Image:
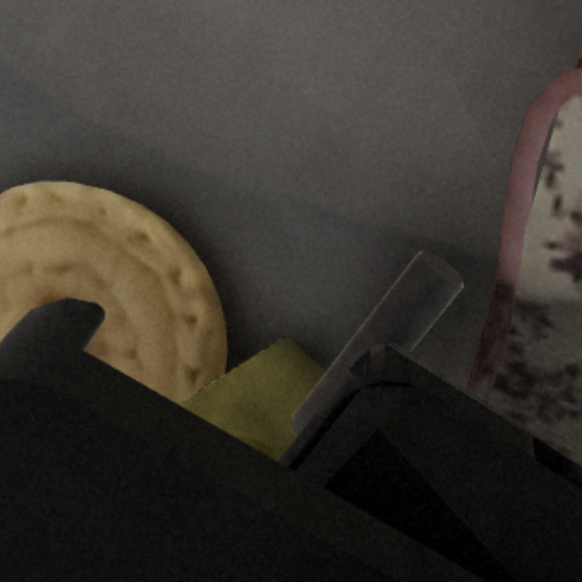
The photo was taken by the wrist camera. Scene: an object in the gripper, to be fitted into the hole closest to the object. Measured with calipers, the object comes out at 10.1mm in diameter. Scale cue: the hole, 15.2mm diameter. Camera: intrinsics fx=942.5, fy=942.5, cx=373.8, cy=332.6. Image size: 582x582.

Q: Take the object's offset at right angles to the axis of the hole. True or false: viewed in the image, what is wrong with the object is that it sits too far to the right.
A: True

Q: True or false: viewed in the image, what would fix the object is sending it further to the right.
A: False

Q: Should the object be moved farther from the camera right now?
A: No

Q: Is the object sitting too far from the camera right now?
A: Yes

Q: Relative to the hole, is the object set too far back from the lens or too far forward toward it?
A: Too far back from the lens, 8 mm.
